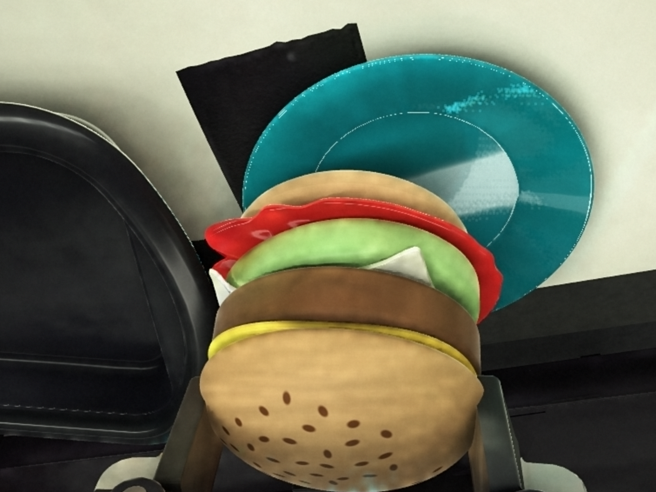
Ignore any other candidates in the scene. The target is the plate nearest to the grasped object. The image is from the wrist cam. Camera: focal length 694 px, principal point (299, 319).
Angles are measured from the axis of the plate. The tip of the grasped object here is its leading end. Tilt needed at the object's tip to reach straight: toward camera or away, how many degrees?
Away, 12°
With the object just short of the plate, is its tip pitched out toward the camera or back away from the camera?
Out toward the camera
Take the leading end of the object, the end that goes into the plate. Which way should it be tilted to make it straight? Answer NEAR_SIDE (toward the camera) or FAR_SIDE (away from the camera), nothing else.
FAR_SIDE
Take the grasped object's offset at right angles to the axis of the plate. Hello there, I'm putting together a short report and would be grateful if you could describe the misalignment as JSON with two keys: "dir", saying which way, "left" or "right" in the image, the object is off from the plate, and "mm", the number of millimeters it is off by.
{"dir": "left", "mm": 17}
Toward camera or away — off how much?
2 mm toward the camera.
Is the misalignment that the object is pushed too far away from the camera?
No
